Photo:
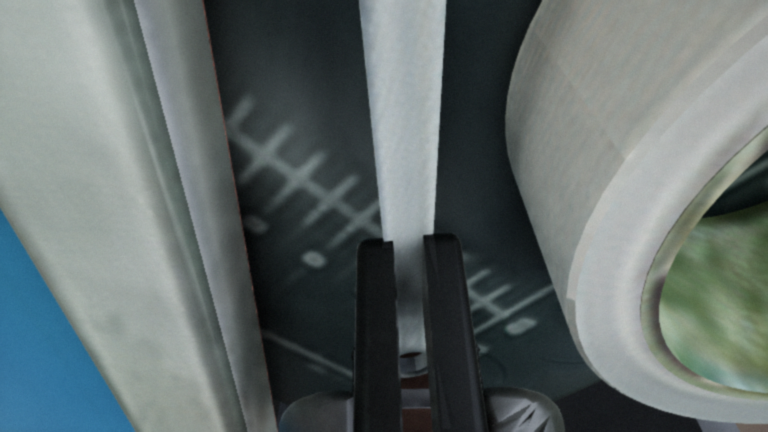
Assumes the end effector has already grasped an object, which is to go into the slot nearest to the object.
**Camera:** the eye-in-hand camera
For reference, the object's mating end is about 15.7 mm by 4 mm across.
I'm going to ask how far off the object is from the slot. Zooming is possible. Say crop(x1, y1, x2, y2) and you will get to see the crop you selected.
crop(320, 142, 610, 432)
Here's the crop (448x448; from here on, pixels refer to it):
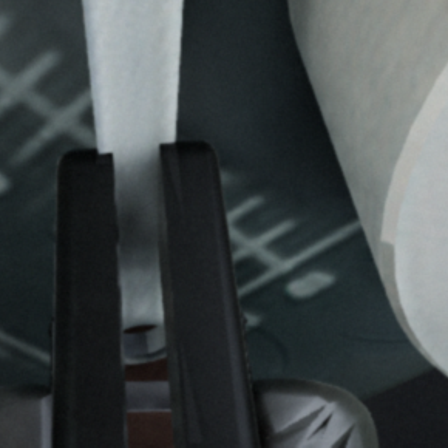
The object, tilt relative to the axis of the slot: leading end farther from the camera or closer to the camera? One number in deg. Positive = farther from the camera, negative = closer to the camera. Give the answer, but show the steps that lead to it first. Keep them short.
If it were straight, the object would be seen about 32° from end-on
It's seen about 26° from end-on
Its back end leans 32 - 26 = 6° closer to the camera, so its leading end points farther from the camera
Final answer: 6
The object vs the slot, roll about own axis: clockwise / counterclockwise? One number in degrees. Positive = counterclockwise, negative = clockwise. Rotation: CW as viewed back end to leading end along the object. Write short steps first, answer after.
Across its leading end, its midline runs from (113, 355) to (164, 349)
Matched to the slot, that would run from (113, 353) to (164, 351)
So it's rolled about 6° counterclockwise
Final answer: 6
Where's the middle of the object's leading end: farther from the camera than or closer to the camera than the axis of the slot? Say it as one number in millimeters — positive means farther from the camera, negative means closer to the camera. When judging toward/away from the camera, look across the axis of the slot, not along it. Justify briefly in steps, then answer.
Leading end at (138, 352), slot at (137, 396)
Gap along the axis ≈ 2.4 mm
Pushed straight in, it lands at (138, 360)
Its miss has a component of 36.4 px farther from the camera
Scale that way ≈ 5.39 px/mm
Offset = 36.4 / 5.39 = 6.8 mm
Final answer: 6.8
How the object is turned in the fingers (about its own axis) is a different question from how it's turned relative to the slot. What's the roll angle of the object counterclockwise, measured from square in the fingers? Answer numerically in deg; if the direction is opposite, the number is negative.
5
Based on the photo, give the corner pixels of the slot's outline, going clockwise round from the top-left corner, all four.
(88, 384), (185, 382), (188, 409), (88, 410)
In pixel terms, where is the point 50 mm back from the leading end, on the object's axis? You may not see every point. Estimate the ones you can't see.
(134, 165)
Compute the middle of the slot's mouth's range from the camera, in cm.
13.0 cm
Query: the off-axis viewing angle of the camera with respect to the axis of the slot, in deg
28°
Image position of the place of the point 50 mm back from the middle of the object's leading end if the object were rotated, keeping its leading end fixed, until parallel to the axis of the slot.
(137, 137)
